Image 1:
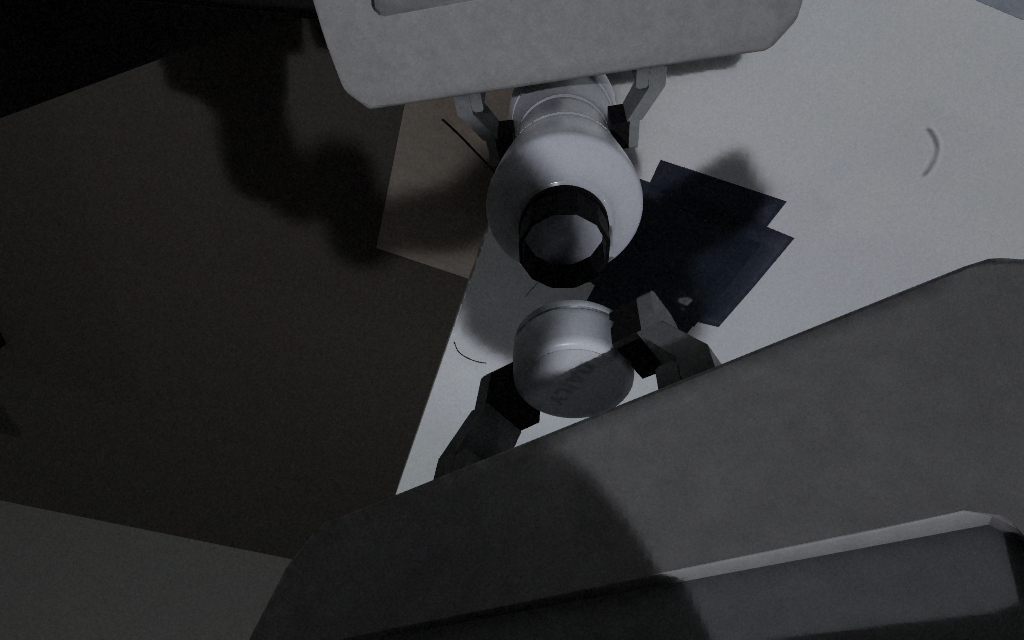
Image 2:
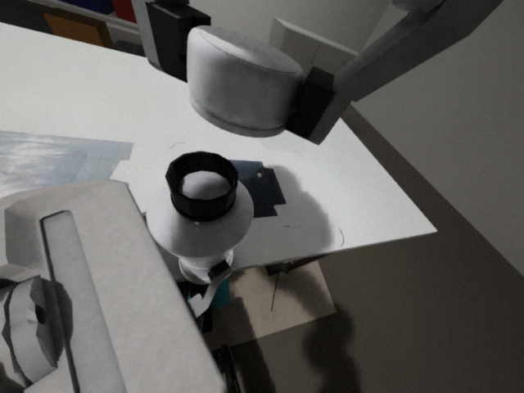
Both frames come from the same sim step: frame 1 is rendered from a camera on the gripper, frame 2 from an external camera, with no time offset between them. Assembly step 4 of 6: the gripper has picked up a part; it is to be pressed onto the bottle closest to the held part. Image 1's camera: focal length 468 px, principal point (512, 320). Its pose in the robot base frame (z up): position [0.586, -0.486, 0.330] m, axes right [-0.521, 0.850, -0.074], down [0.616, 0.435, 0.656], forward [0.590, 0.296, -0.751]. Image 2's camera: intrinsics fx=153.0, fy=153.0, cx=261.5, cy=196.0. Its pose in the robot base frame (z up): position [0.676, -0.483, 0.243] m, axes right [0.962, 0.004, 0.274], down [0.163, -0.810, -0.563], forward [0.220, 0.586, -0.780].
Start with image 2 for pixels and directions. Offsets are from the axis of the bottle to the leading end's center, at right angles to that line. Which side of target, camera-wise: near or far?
Far.

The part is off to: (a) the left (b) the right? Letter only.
b
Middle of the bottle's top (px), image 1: (563, 252)
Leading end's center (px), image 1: (571, 343)
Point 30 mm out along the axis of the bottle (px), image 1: (564, 302)
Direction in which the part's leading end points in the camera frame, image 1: [0.07, -0.66, 0.75]
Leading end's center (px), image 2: (242, 108)
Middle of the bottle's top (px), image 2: (204, 173)
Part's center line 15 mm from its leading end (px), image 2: (250, 63)
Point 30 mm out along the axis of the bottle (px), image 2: (203, 116)
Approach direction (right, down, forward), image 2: [-0.27, 0.56, 0.78]
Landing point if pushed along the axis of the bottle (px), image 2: (233, 162)
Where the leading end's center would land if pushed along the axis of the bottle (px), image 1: (570, 289)
